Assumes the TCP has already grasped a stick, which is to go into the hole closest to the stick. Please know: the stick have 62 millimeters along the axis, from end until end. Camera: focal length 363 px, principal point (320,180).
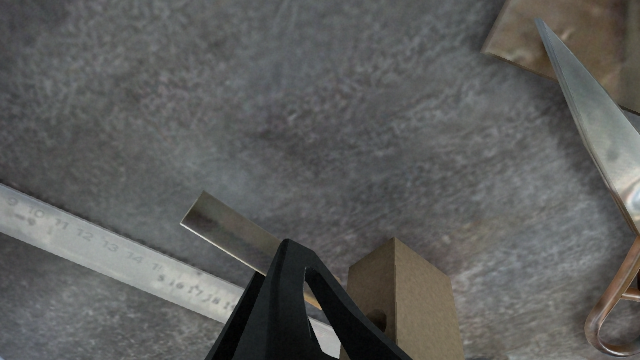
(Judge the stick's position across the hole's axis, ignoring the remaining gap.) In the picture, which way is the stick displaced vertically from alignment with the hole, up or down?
Up
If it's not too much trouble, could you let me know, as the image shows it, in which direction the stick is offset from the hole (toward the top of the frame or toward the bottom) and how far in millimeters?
Toward the top of the frame, 2.8 mm
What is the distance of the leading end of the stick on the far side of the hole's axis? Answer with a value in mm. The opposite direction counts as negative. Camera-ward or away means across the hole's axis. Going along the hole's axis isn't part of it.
+9.3
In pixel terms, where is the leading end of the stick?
(329,293)
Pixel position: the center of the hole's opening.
(371,329)
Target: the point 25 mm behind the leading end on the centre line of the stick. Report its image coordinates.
(278,261)
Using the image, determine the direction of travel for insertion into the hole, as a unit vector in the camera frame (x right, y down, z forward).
[0.77, 0.58, 0.27]
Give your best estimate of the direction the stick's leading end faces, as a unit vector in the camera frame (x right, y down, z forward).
[0.78, 0.57, 0.27]
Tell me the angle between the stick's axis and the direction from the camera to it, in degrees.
63
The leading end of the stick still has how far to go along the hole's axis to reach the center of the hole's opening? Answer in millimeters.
17.8 mm
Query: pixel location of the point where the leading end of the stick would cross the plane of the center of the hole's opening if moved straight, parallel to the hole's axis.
(363,315)
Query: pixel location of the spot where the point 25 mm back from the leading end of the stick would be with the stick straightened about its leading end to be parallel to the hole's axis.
(278,260)
